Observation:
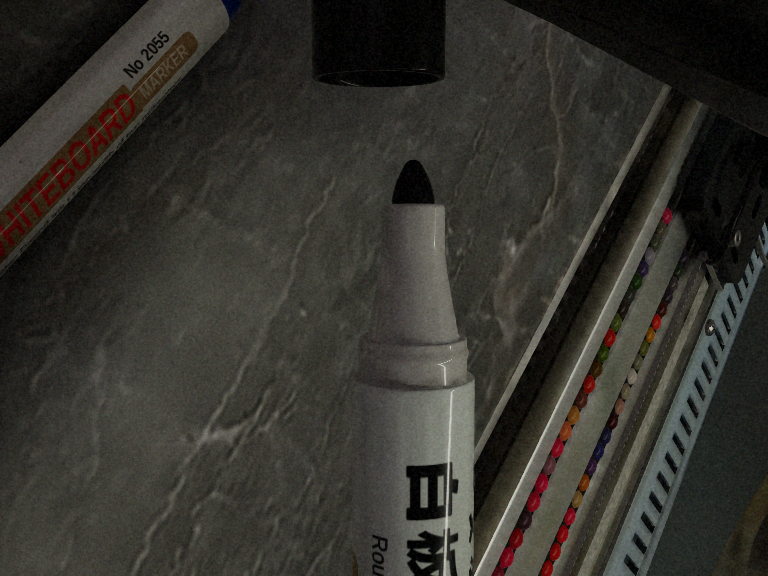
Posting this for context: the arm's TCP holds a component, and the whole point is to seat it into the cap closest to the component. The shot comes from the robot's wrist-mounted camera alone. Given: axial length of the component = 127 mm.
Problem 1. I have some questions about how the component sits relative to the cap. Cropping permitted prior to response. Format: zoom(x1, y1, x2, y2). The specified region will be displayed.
zoom(190, 10, 610, 430)
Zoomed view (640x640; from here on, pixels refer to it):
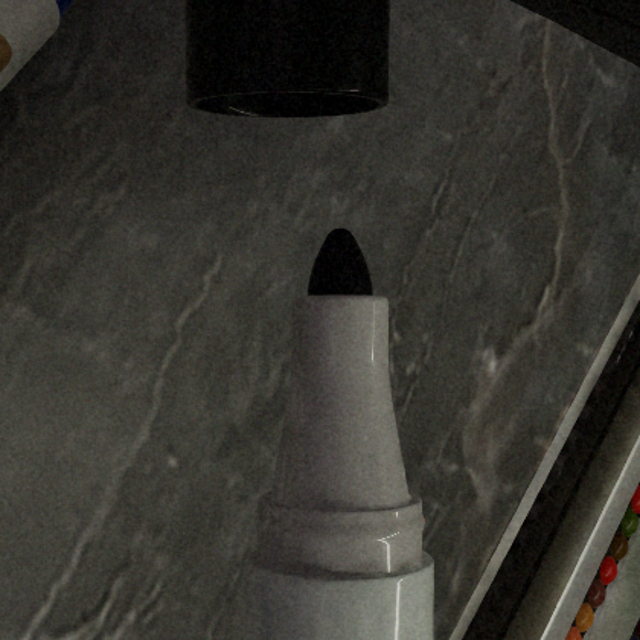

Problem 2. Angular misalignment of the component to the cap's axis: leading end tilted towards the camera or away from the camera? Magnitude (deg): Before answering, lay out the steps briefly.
Leading end at (340, 227)
20 mm back along its center line: (339, 506)
If it were straight, that would be at (338, 502)
The difference has a component of 4.9 px towards the camera
At about 3.34 px/mm, that's 4.9 / 3.34 = 1.5 mm
Its back end leans asin(1.5 / 20) = 4° that way, so its leading end points away from the camera
Final answer: 4 deg away
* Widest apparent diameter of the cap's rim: 176 px
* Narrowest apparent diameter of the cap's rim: 24 px
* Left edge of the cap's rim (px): (198, 106)
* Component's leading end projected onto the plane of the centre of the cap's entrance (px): (340, 105)
